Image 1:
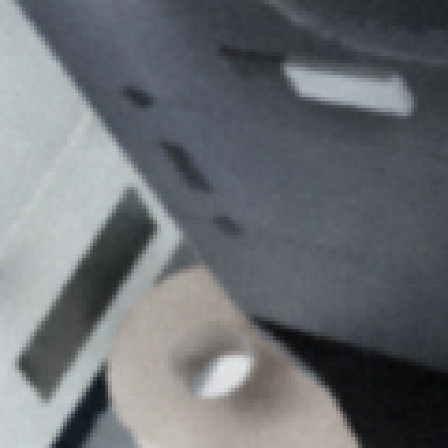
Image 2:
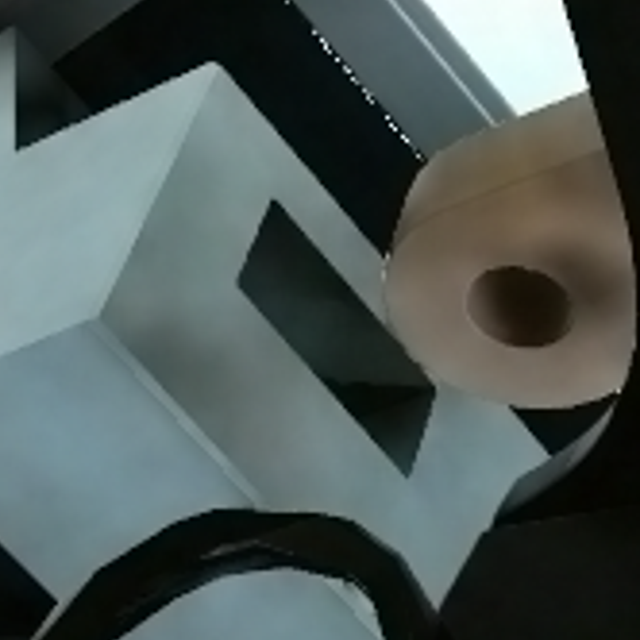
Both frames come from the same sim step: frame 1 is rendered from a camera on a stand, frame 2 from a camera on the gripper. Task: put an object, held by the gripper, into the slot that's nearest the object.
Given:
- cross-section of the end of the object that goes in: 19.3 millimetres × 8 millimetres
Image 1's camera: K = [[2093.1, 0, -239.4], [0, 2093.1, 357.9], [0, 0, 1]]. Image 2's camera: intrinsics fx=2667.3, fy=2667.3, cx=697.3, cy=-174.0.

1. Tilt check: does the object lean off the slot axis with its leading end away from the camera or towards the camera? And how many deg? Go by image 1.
towards, 1°

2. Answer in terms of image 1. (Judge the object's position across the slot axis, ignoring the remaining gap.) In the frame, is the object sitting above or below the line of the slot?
Below

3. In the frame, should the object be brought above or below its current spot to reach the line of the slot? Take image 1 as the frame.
Above

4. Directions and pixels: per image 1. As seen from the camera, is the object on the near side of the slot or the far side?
far

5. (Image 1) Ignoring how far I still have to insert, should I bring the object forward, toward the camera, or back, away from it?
I should bring it forward.
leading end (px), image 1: x=133, y=336
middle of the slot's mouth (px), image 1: x=88, y=294
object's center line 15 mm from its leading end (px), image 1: x=273, y=398
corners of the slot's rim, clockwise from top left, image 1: x=131, y=181, x=158, y=228, x=46, y=404, x=14, y=364
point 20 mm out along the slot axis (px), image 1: x=271, y=375
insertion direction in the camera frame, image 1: [-0.72, -0.38, 0.58]
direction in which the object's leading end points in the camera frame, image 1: [-0.73, -0.37, 0.57]
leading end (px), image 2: x=420, y=314
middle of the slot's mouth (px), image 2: x=340, y=338
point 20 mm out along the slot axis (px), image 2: x=570, y=247
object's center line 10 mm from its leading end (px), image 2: x=534, y=267
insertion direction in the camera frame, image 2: [-0.83, 0.39, 0.40]
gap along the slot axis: 5.6 mm
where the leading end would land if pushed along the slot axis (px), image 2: x=359, y=339
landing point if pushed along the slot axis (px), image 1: x=84, y=315
